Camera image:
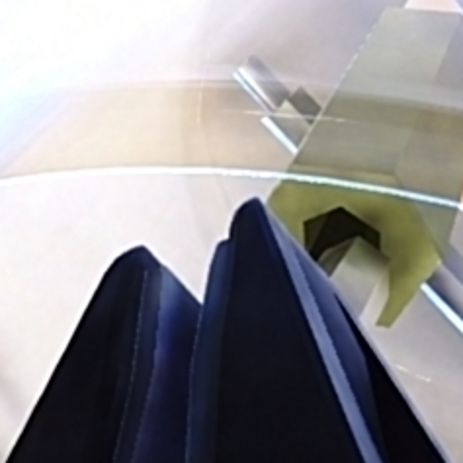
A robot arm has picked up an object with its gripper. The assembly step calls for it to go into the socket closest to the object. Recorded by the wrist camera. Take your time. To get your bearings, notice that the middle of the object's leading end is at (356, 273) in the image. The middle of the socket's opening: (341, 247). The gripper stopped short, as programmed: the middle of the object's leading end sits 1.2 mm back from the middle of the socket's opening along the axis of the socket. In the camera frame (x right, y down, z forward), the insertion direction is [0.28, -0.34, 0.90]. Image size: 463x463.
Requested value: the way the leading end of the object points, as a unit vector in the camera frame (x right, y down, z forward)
[0.23, -0.09, 0.97]
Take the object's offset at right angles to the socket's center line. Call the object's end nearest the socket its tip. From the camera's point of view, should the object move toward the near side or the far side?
Toward the near side.
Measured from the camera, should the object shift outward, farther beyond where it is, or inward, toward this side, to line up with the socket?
Inward
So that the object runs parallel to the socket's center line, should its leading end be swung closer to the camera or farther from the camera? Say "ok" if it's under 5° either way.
Closer
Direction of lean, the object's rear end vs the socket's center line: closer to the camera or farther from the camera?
Closer
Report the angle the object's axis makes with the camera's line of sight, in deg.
19
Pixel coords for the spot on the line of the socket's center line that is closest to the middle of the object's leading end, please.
(337, 255)
